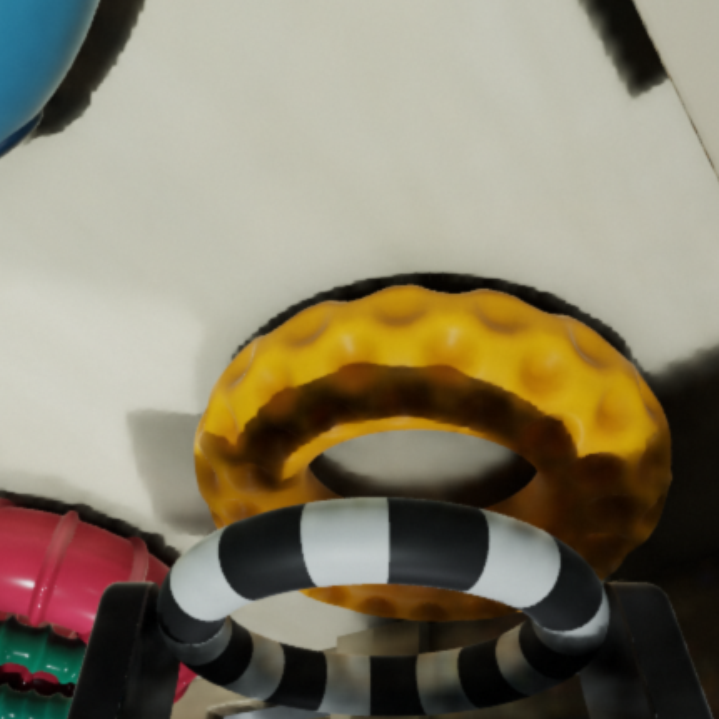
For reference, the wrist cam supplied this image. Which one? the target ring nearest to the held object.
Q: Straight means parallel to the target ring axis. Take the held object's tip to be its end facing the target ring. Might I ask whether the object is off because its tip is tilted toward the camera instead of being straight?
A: Yes
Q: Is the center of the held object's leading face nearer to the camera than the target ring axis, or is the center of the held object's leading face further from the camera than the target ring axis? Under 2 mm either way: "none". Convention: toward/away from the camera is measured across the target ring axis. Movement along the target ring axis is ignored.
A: Nearer
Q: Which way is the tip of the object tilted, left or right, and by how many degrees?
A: Left, 4.5 degrees
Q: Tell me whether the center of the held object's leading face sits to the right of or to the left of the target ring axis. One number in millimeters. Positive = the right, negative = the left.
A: -6.8
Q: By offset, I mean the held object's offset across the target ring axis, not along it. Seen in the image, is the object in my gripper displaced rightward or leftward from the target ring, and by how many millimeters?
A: Leftward, 6.8 mm
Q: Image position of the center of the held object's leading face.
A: (374, 594)
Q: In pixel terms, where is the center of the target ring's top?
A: (418, 529)
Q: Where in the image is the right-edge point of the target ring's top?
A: (641, 541)
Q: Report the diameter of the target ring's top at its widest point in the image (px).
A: 432 px
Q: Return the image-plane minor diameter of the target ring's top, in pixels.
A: 241 px
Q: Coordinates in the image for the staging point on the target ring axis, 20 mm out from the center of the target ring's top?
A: (417, 629)
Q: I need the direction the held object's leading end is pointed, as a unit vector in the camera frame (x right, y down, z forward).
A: [0.04, -0.80, 0.59]
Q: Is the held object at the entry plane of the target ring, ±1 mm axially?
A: No
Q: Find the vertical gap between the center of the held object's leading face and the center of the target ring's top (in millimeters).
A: 25.3 mm
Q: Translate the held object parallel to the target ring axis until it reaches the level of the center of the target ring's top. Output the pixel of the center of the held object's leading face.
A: (382, 456)
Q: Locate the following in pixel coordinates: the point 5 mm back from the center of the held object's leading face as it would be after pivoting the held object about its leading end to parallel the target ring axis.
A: (372, 626)
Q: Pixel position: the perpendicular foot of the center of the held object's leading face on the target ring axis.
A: (416, 659)
